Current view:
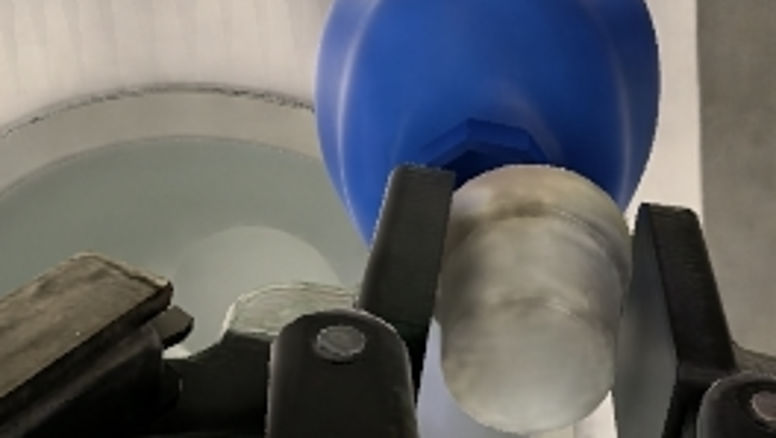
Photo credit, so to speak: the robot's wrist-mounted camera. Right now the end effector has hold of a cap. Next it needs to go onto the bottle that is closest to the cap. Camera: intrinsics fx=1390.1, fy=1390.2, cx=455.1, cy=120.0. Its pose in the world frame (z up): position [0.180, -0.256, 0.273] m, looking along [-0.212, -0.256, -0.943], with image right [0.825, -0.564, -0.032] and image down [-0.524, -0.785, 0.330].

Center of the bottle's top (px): (483, 213)
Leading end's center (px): (530, 249)
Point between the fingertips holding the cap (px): (532, 257)
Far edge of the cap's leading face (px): (531, 331)
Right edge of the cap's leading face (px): (632, 251)
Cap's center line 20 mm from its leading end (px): (527, 348)
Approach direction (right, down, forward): [0.03, -0.33, 0.94]
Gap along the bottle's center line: 3.5 mm
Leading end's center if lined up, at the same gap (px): (482, 224)
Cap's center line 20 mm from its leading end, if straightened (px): (534, 325)
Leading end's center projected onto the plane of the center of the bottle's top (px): (530, 237)
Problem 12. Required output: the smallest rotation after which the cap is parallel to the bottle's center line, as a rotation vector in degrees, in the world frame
[-6, 7, 0]
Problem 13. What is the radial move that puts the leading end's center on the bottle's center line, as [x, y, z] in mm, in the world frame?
[-3.1, 6.0, 0.0]
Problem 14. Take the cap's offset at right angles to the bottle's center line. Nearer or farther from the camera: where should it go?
nearer
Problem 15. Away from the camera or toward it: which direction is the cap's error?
Away from the camera.
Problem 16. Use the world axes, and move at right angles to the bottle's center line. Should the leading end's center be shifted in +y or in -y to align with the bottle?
+y
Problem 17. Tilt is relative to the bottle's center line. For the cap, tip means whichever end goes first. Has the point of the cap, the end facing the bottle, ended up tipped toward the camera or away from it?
Toward the camera
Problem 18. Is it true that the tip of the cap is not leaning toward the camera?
No
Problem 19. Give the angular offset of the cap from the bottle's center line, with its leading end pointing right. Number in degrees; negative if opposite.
2
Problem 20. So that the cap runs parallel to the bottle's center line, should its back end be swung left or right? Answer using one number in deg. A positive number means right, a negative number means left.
2
